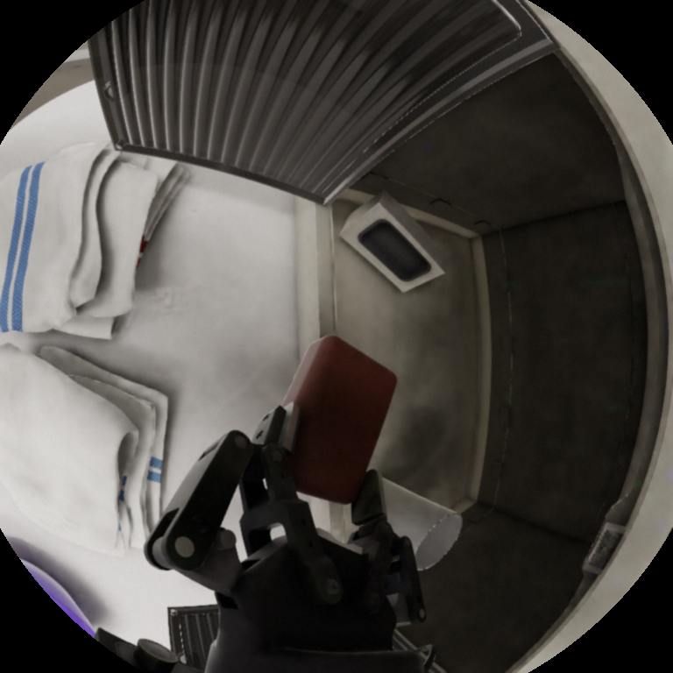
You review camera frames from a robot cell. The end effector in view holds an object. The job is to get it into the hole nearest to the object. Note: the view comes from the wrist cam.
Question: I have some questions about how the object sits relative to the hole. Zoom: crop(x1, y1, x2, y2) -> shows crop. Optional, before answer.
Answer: crop(160, 180, 550, 570)
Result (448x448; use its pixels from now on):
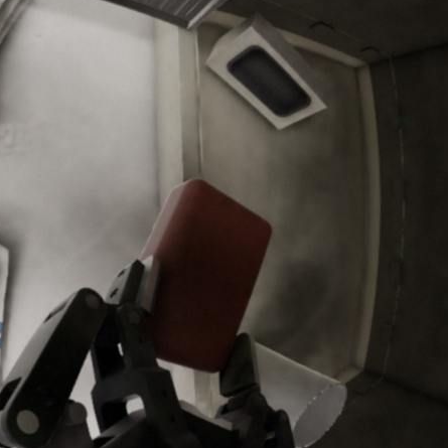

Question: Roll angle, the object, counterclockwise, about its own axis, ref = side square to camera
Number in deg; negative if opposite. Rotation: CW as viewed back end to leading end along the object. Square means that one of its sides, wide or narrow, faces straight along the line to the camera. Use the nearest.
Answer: -28

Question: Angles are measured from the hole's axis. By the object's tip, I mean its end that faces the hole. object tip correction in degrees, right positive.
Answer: -2

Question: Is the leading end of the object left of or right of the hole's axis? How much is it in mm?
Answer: Left, 5 mm

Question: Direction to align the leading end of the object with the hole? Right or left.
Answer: Right

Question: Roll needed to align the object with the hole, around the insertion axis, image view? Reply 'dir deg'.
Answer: cw 4

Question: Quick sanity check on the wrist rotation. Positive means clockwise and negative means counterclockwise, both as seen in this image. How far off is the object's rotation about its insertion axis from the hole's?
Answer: -4°

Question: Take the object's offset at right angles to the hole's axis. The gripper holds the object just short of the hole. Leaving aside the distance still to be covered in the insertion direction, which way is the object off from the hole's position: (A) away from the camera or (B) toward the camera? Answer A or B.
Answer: A

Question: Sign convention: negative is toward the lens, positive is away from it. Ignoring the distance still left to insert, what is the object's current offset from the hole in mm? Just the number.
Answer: 6

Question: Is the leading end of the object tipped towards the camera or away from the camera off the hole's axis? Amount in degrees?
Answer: Towards, 5°

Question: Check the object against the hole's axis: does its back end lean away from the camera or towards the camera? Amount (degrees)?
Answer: Away, 5°
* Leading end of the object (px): [225, 203]
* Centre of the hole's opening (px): [269, 84]
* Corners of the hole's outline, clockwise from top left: [226, 68], [257, 45], [311, 101], [279, 117]
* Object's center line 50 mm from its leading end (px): [195, 278]
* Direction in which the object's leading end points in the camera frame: [0.36, -0.84, 0.41]
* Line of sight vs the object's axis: 68°
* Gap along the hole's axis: 114 mm
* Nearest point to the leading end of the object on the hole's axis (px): [234, 201]
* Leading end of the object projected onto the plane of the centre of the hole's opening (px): [262, 87]
